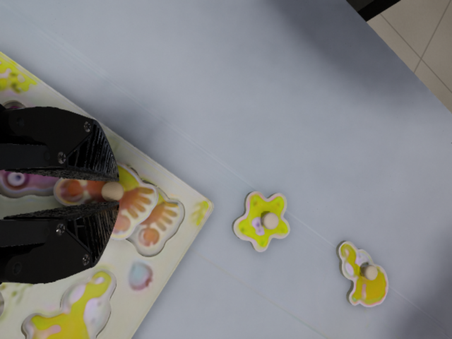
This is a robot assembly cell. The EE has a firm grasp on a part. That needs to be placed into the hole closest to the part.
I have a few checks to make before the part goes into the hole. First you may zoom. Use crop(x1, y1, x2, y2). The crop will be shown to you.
crop(0, 79, 260, 339)
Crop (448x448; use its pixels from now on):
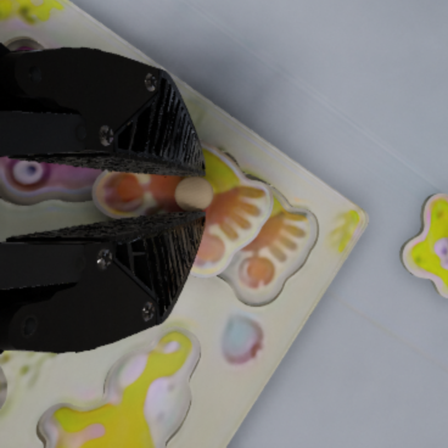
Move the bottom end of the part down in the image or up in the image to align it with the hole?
down
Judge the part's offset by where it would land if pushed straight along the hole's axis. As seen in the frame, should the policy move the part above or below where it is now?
Below
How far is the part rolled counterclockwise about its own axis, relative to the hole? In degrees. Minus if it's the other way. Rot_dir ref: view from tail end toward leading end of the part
-2
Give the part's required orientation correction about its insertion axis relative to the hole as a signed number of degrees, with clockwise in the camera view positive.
-2°
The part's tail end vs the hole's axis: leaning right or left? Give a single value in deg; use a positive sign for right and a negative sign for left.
0
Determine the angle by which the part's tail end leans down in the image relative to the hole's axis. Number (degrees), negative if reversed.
0
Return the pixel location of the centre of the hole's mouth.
(238, 230)
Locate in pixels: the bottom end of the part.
(187, 196)
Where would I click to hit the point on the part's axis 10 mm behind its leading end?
(187, 197)
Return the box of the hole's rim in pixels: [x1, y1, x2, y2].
[151, 152, 318, 305]
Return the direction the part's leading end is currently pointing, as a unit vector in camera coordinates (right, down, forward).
[-0.36, 0.05, 0.93]
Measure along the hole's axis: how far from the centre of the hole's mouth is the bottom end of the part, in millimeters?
Can't tell exactly when looking along the axis: about 0 to 6 mm. A look from the side would settle it.
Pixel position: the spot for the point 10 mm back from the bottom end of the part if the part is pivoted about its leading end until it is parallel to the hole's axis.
(187, 197)
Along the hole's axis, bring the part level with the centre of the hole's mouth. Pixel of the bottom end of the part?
(187, 196)
